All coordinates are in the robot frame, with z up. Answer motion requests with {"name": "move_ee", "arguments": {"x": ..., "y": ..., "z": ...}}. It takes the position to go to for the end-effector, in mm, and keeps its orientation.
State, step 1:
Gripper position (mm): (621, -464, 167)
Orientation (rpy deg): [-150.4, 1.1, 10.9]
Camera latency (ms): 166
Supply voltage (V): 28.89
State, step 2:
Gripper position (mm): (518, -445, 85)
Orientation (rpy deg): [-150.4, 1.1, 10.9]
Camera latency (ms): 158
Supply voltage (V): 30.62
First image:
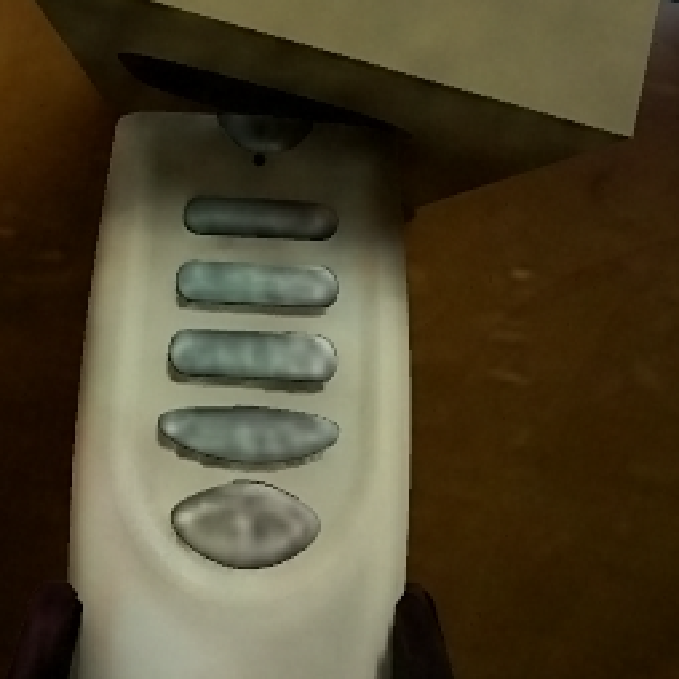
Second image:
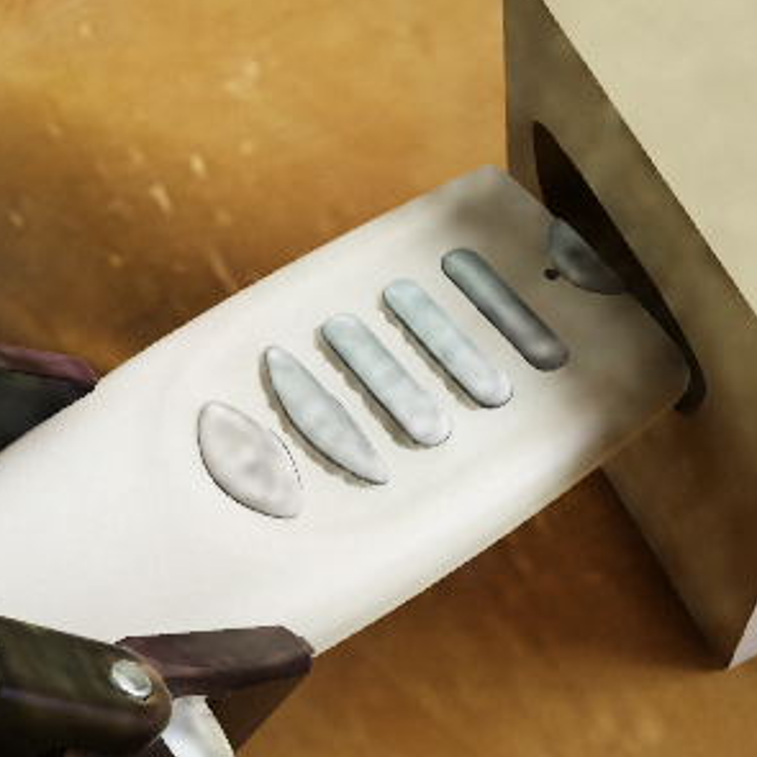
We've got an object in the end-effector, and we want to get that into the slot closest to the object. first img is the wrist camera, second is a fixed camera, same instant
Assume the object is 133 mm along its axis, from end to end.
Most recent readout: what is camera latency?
158 ms
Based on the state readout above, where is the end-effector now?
(518, -445, 85)
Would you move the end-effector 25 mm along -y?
{"name": "move_ee", "arguments": {"x": 518, "y": -470, "z": 85}}
